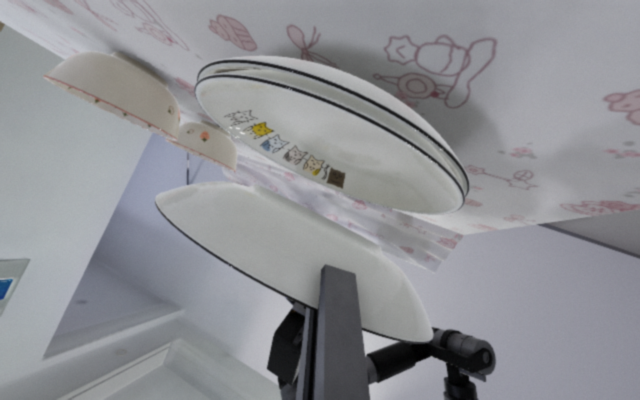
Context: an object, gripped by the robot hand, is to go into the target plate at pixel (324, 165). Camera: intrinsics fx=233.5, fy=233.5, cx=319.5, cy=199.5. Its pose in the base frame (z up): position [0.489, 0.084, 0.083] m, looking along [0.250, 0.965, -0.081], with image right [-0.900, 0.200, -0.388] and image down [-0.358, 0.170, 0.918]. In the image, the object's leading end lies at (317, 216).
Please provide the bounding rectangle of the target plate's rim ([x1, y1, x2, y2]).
[199, 81, 458, 212]
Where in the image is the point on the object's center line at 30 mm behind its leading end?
(300, 250)
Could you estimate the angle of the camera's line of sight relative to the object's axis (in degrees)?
89°
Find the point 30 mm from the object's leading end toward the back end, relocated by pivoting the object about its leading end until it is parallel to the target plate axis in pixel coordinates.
(302, 251)
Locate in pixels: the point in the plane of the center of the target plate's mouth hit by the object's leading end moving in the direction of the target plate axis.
(336, 170)
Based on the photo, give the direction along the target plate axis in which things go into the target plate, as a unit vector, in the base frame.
[0.00, 0.00, -1.00]
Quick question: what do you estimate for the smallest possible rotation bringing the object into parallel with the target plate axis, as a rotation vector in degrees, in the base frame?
[-2, -3, 0]
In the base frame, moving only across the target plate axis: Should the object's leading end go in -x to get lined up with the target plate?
No
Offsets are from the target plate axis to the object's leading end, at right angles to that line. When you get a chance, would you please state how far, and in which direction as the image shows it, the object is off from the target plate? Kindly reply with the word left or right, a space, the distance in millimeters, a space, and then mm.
right 10.7 mm
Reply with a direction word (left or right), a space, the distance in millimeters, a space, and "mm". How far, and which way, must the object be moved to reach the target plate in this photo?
left 10.7 mm
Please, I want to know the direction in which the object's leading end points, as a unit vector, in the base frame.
[-0.06, 0.03, -1.00]
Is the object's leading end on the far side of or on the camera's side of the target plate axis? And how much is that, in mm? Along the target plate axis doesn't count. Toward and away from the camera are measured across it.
Can't tell exactly from this view: somewhere between 9.0 mm to the camera's side and 6.0 mm to the far side. A closer look or another angle would help.
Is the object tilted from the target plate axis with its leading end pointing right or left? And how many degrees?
Right, 4°
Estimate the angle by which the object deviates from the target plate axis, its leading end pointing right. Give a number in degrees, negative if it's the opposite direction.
4
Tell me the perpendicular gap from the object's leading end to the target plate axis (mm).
10.8 mm
